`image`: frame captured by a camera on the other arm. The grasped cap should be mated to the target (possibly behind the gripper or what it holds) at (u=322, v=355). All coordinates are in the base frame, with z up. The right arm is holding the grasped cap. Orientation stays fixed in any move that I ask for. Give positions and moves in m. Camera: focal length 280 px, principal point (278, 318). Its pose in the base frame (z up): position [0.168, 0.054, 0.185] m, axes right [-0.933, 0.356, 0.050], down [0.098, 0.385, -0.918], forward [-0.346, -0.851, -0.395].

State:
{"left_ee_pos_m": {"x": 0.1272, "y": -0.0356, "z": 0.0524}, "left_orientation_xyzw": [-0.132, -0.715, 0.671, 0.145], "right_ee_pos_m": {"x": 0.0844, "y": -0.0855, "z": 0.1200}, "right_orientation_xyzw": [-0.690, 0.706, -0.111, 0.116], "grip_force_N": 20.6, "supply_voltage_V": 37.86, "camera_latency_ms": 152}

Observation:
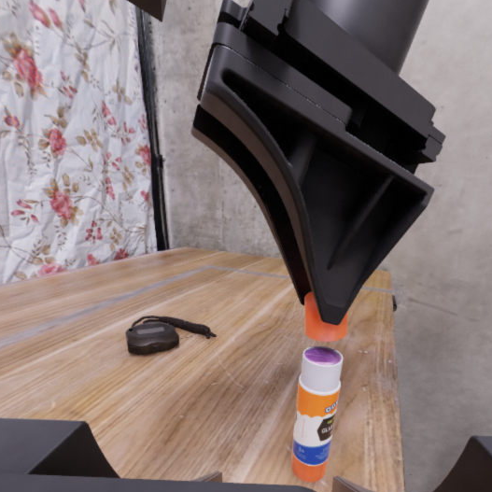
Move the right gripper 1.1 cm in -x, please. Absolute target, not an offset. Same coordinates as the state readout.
{"x": 0.0734, "y": -0.0855, "z": 0.1200}
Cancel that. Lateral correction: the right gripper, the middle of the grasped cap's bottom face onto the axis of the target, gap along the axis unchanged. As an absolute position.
{"x": 0.0918, "y": -0.0738, "z": 0.1200}
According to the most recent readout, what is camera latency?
152 ms
